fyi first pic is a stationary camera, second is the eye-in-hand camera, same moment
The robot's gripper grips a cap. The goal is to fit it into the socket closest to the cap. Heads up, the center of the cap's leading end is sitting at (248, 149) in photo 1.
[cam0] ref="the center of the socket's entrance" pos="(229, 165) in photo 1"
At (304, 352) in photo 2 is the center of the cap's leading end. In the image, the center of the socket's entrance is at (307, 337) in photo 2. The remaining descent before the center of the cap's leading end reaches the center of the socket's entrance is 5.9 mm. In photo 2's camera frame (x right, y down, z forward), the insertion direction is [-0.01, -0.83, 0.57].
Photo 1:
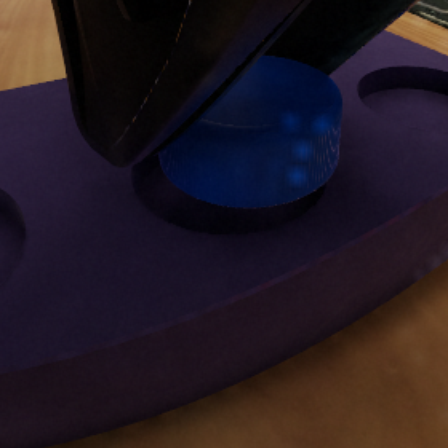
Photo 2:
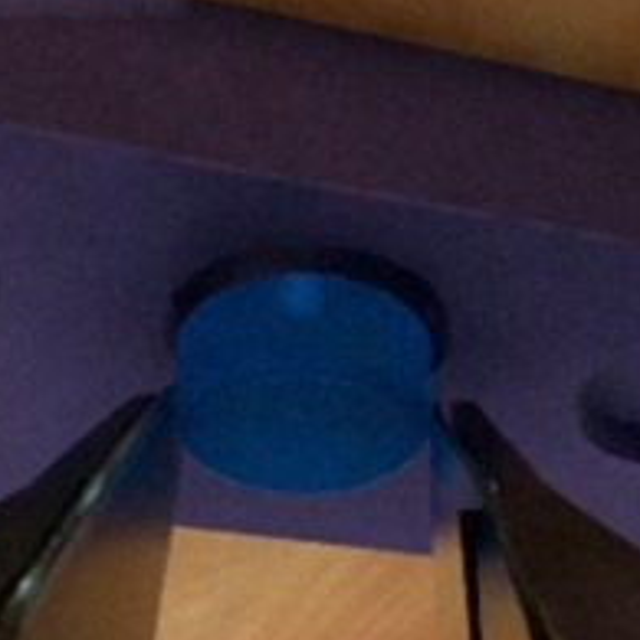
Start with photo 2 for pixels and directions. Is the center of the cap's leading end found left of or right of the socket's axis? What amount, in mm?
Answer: 0.3 mm left
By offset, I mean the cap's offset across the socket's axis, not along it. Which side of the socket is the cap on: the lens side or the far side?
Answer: the lens side
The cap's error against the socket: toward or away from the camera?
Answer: Toward
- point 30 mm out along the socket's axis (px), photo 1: (227, 7)
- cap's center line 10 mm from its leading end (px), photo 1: (248, 98)
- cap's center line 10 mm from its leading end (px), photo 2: (303, 422)
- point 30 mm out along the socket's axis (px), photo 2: (301, 550)
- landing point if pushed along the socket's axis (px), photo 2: (306, 313)
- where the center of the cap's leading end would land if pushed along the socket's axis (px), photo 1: (248, 177)
